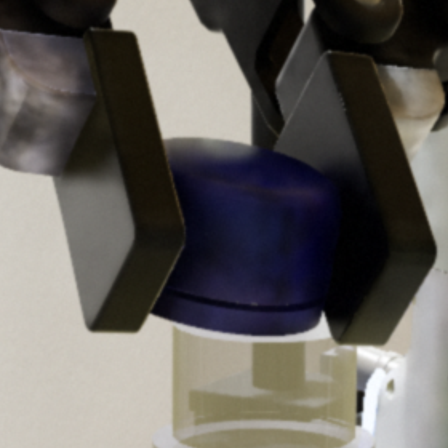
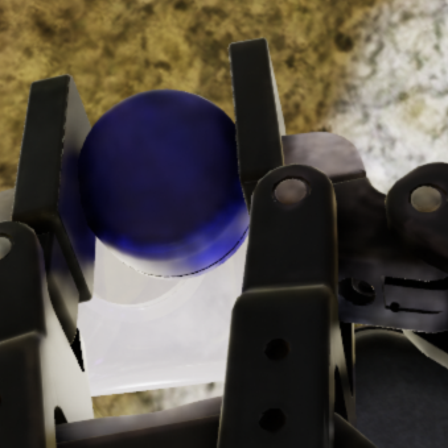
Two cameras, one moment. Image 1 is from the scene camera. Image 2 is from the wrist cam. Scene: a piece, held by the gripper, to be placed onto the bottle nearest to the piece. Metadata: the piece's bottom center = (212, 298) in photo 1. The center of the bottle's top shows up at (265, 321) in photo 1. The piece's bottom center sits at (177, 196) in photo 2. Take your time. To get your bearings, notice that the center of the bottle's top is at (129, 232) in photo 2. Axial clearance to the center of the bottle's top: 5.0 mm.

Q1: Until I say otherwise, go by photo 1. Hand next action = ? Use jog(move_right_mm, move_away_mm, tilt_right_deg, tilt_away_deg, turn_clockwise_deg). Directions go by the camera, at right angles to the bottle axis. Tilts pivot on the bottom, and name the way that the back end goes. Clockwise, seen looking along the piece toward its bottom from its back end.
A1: jog(7.4, 8.2, -11, 5, 0)
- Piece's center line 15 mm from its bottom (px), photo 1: (231, 194)
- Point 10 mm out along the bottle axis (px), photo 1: (265, 251)
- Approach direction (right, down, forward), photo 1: [0.00, 0.98, 0.21]
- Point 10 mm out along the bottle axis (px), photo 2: (126, 228)
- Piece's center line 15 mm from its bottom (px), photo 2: (162, 175)
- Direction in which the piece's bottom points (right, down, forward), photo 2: [0.11, 0.40, 0.91]
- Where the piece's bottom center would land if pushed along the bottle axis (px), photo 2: (178, 199)
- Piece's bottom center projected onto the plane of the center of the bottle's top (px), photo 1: (212, 333)

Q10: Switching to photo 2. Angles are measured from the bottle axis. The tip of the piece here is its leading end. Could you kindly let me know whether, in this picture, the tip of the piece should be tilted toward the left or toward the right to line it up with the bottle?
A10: The tip should be tilted toward the left.
